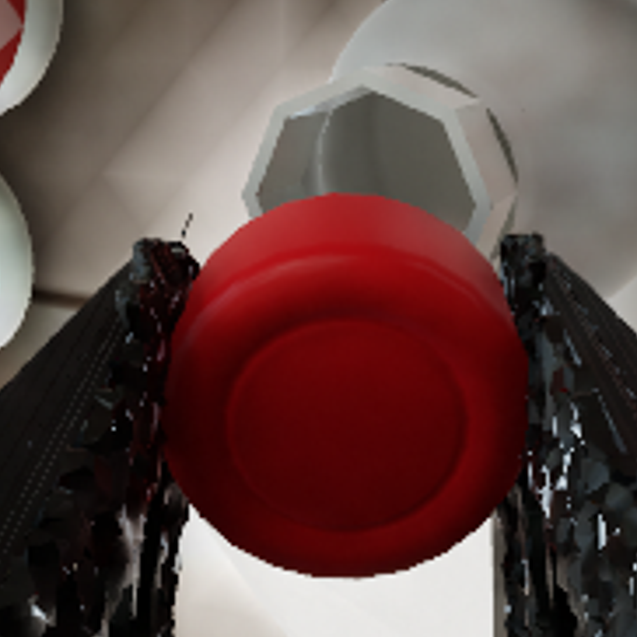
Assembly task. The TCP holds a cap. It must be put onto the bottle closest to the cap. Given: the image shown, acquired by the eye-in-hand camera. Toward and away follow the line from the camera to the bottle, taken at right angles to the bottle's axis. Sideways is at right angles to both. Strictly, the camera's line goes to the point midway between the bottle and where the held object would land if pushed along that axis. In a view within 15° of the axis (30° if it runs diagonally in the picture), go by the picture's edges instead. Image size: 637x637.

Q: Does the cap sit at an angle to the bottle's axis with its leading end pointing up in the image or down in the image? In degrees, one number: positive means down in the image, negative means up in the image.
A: -16
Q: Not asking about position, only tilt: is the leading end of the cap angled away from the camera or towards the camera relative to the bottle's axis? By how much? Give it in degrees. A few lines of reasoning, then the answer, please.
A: Leading end at [346, 357]
10 mm back along its center line: [345, 406]
If it were straight, that would be at [301, 390]
The difference has a component of 25.6 px towards the camera
At about 11.54 px/mm, that's 25.6 / 11.54 = 2.2 mm
Its tail end leans asin(2.2 / 10) = 13° that way, so its leading end points away from the camera
Final answer: Away, 13°
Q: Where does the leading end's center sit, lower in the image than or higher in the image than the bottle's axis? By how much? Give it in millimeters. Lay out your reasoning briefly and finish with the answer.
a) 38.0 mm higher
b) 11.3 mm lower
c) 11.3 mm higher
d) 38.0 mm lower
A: Leading end at [346, 357], bottle at [362, 201]
Gap along the axis ≈ 8.5 mm
Pushed straight on, it lands at [377, 334]
Its miss has a component of 123.2 px down in the image
Scale that way ≈ 10.87 px/mm
Offset = 123.2 / 10.87 = 11.3 mm
Final answer: b
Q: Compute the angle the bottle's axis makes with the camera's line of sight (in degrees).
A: 21°
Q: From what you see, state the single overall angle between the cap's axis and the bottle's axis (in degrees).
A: 21°
